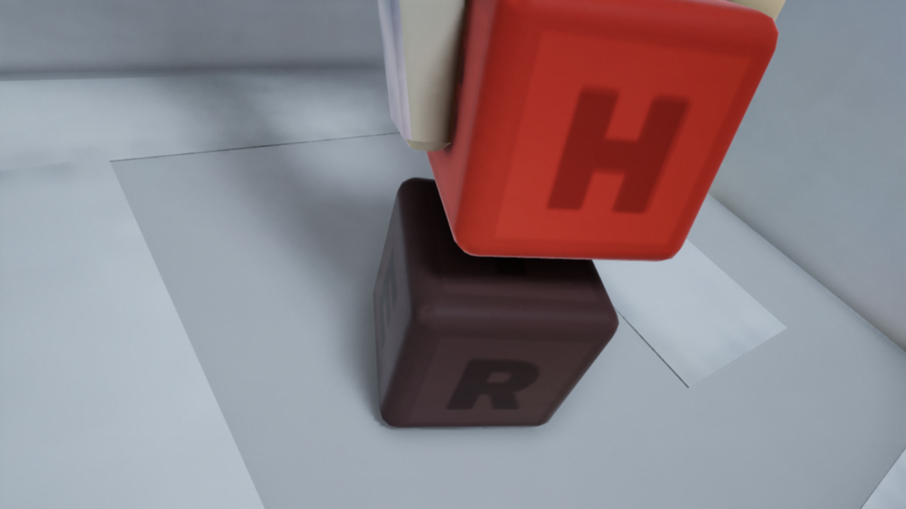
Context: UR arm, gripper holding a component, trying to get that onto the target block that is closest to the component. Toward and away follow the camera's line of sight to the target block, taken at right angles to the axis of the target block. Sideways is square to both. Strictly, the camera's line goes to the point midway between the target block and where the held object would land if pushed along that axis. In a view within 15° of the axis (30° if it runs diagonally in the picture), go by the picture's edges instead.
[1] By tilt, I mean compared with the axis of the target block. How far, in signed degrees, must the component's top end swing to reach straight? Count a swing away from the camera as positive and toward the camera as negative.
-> -7.0°
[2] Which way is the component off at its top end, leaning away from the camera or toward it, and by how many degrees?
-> Away from the camera, 7.0°
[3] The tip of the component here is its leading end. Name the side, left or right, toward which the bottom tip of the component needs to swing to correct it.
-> left
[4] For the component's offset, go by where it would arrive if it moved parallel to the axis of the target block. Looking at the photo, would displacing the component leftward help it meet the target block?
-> Yes
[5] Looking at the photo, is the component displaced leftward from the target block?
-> No
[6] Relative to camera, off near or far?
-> Far
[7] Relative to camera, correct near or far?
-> Near
